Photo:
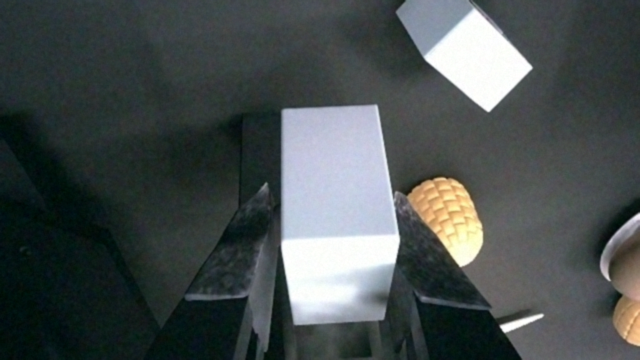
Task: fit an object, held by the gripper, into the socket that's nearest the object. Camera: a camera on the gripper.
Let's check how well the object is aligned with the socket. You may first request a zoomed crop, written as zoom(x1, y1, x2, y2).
zoom(160, 20, 500, 360)
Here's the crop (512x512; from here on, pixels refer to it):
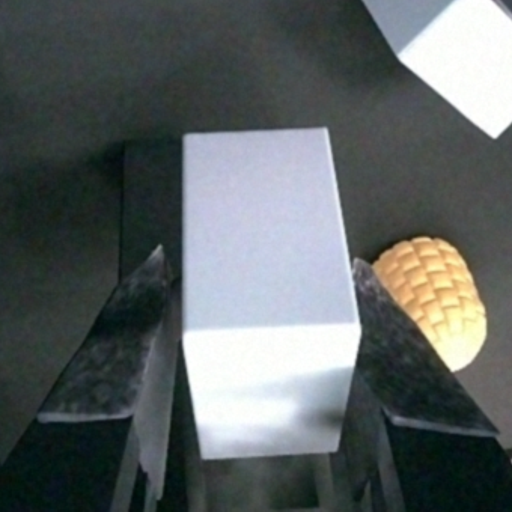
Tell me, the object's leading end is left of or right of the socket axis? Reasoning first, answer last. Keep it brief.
Leading end at (262, 358), socket at (260, 419)
Gap along the axis ≈ 19.8 mm
Pushed straight in, it lands at (255, 427)
Its miss has a component of 4.2 px left
Scale that way ≈ 5.42 px/mm
Offset = 4.2 / 5.42 = 0.8 mm
Answer: left
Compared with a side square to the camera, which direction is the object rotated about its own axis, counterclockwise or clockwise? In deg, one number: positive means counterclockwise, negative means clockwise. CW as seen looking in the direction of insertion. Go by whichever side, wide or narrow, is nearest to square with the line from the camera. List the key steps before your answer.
Across its leading end, its midline runs from (200, 361) to (324, 355)
Square to the camera, that would run from (200, 358) to (325, 358)
So it's rolled about 4° counterclockwise
Answer: 4
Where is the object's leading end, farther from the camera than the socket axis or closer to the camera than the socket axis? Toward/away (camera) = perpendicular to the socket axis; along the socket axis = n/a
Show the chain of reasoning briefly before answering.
Leading end at (262, 358), socket at (260, 419)
Gap along the axis ≈ 19.8 mm
Pushed straight in, it lands at (255, 427)
Its miss has a component of 7.9 px closer to the camera
Scale that way ≈ 4.59 px/mm
Offset = 7.9 / 4.59 = 1.7 mm
Answer: closer
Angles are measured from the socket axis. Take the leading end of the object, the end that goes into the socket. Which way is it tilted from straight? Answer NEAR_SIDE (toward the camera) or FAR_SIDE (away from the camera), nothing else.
FAR_SIDE
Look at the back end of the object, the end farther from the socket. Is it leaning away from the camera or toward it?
Toward it
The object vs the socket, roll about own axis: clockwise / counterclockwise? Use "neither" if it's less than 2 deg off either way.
clockwise
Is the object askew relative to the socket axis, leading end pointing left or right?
right
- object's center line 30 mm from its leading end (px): (262, 248)
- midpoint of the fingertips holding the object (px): (261, 280)
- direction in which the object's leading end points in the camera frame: [0.02, 0.62, 0.79]
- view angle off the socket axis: 35 deg
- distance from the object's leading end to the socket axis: 1.9 mm
